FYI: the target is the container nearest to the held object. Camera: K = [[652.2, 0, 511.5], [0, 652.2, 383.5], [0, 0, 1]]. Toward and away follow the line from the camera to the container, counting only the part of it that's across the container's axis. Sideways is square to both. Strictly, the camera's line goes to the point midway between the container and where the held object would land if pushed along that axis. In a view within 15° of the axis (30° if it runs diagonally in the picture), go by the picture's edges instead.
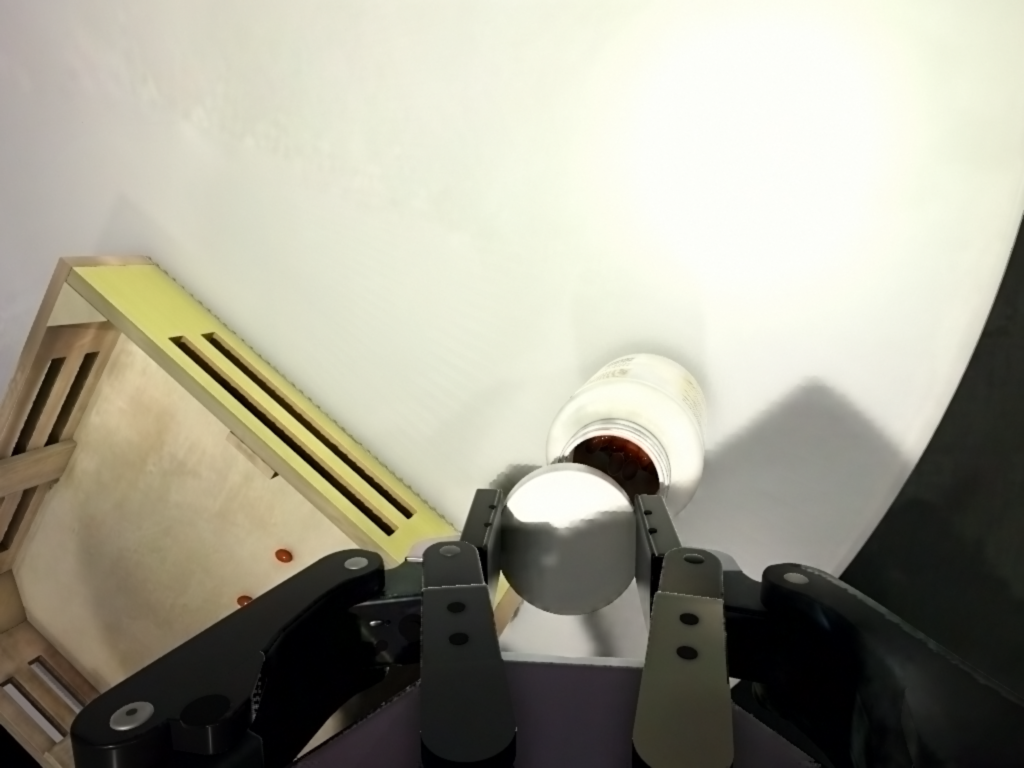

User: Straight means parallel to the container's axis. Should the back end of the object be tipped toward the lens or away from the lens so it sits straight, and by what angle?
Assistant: Away from the lens, 15°
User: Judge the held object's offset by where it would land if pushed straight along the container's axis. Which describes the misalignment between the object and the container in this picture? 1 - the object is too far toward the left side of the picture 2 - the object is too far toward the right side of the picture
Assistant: 1
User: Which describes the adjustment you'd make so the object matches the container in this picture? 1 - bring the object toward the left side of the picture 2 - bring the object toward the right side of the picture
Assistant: 2
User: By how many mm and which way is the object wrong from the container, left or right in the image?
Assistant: 4.0 mm left
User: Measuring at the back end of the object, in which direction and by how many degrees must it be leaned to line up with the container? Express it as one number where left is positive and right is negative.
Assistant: +8°
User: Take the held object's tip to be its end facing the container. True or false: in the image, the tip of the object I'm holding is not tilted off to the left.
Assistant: False
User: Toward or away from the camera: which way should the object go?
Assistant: Toward the camera
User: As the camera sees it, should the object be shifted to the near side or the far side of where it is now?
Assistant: the near side
